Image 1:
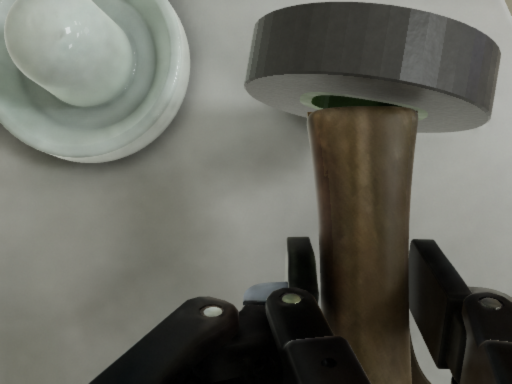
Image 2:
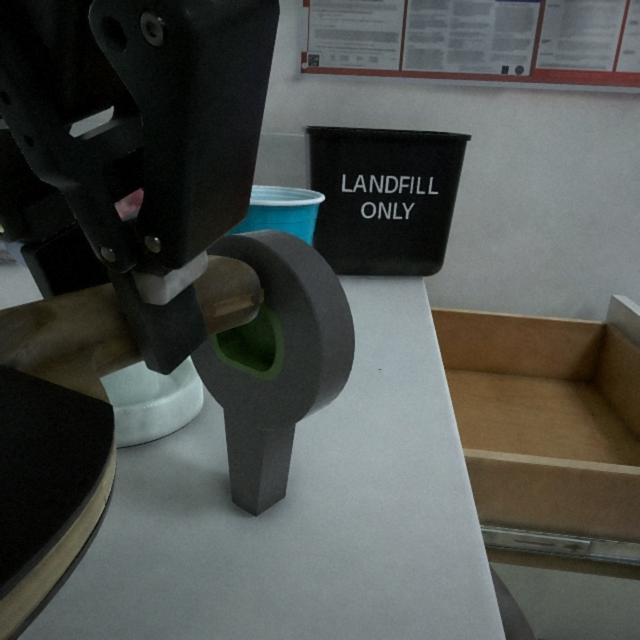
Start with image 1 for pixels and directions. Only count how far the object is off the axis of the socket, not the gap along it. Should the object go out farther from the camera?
Yes
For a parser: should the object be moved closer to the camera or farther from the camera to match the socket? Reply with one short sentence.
It should be moved farther from the camera.
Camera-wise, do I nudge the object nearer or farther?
farther
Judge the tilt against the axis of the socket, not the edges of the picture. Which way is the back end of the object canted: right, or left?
It's canted right.
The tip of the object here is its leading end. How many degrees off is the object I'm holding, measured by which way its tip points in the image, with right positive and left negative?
-11°
